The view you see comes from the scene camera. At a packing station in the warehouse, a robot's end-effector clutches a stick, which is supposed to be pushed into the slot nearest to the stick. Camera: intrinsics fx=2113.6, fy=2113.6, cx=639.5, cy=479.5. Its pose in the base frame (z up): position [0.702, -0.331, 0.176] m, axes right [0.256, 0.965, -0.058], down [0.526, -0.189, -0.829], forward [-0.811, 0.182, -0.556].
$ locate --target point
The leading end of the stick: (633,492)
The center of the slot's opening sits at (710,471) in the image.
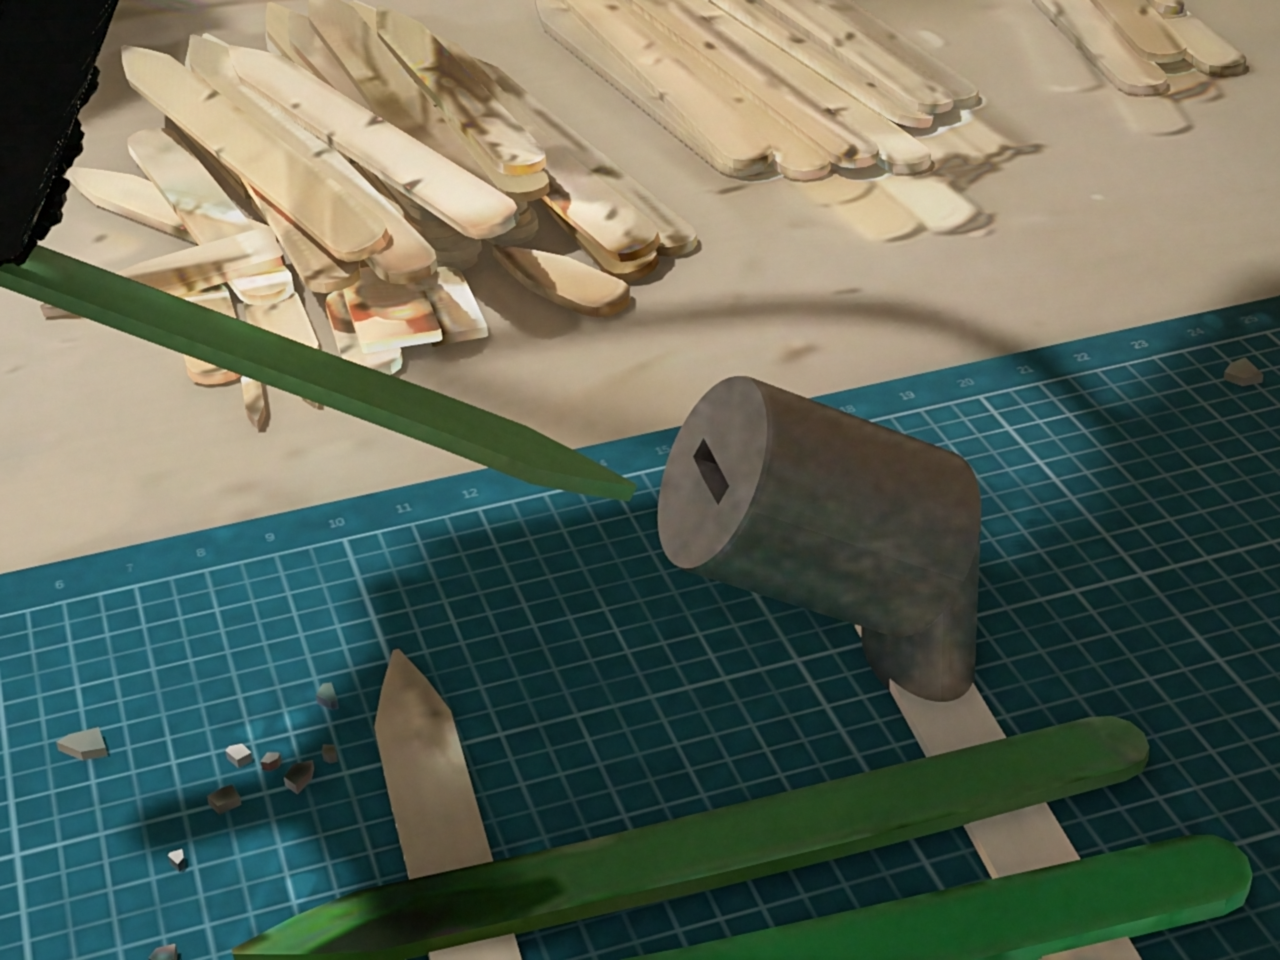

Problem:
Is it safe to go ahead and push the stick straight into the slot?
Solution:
Not yet. Shift the stick 5.3 mm up in the image and 6.4 mm closer to the camera. Then push it straight in.
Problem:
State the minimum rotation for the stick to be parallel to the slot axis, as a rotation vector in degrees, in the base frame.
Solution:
[1, 1, 1]
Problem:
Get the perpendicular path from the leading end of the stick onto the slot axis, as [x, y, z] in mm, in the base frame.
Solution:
[3.6, 3.9, 6.4]
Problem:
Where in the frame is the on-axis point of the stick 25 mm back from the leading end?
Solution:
(447,424)
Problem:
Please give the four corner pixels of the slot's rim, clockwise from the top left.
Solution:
(703,437), (729,486), (717,506), (692,457)
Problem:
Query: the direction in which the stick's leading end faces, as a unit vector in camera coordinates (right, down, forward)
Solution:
[0.85, 0.31, 0.42]
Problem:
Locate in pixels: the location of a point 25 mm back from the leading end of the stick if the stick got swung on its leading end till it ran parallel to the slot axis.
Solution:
(446,431)
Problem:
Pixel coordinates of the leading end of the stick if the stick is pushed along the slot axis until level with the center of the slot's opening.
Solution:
(673,505)
